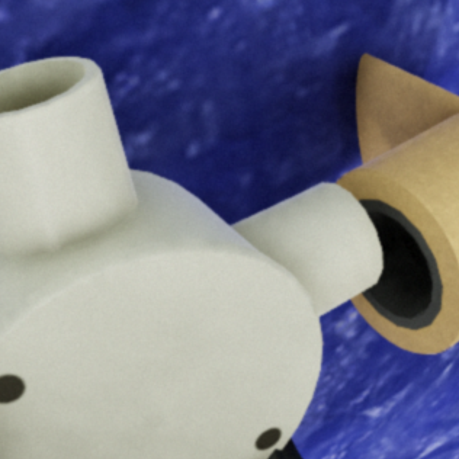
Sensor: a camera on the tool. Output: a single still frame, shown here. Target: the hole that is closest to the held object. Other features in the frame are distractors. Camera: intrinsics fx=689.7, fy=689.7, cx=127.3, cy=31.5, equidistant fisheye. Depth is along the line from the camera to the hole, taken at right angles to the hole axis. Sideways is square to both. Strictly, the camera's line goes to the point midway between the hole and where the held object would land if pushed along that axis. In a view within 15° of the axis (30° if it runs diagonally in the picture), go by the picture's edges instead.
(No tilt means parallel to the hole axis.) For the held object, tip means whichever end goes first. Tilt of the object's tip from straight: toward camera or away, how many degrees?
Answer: Toward, 5°
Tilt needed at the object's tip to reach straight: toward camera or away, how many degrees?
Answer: Away, 5°
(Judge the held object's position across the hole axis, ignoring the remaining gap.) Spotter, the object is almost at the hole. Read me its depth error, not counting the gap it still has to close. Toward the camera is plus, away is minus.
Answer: -1.4 mm
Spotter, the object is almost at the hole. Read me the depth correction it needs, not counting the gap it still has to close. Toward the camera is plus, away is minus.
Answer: +1.4 mm
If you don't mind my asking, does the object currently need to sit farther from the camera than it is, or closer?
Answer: closer
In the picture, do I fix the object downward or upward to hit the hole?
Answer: Fix it downward in the picture.
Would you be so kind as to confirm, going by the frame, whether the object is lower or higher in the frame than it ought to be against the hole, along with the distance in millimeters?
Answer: Higher, 10.5 mm
